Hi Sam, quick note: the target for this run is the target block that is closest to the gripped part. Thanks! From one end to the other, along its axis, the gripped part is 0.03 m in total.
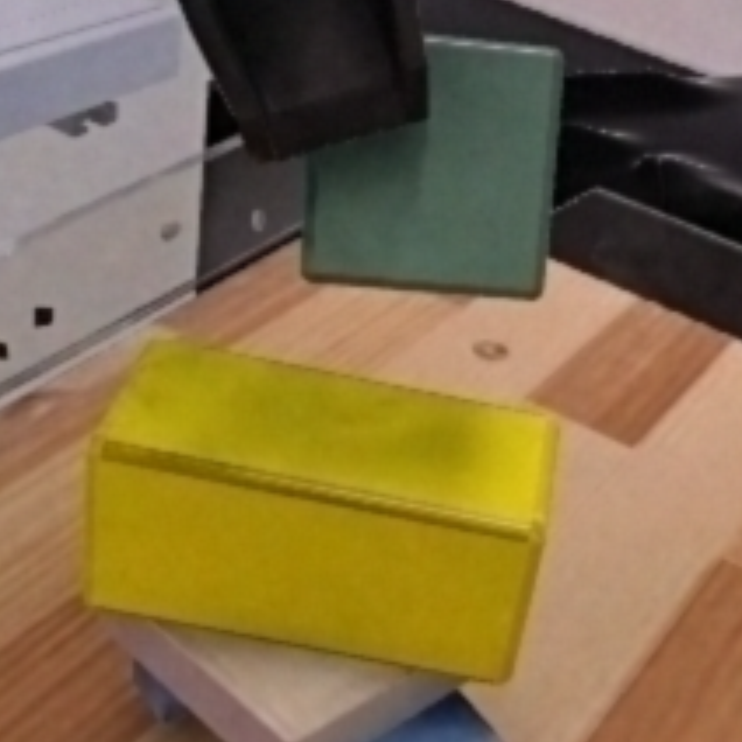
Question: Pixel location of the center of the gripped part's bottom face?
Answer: (418, 283)

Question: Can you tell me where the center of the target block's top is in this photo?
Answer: (339, 426)

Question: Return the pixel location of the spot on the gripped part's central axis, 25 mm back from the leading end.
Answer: (432, 83)

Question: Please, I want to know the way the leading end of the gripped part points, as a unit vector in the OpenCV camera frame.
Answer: [-0.09, 0.98, 0.17]

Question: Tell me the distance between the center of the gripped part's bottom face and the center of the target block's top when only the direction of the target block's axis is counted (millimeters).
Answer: 24 mm

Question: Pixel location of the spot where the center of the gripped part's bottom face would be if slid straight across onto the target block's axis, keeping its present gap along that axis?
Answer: (359, 276)

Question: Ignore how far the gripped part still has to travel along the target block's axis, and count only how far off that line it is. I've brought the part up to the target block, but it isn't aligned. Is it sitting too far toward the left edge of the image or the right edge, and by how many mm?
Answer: The right edge, 7 mm

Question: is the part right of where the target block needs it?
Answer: yes

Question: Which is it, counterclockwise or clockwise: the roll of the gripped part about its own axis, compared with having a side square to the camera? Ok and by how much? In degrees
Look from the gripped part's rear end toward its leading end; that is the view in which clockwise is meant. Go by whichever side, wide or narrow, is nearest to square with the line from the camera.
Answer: counterclockwise, 3 degrees

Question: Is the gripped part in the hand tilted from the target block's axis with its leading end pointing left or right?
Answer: right

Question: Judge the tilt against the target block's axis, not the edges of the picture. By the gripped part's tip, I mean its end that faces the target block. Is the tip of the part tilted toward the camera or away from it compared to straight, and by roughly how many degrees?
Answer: Toward the camera, 25°

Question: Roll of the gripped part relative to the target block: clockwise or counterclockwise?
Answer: counterclockwise
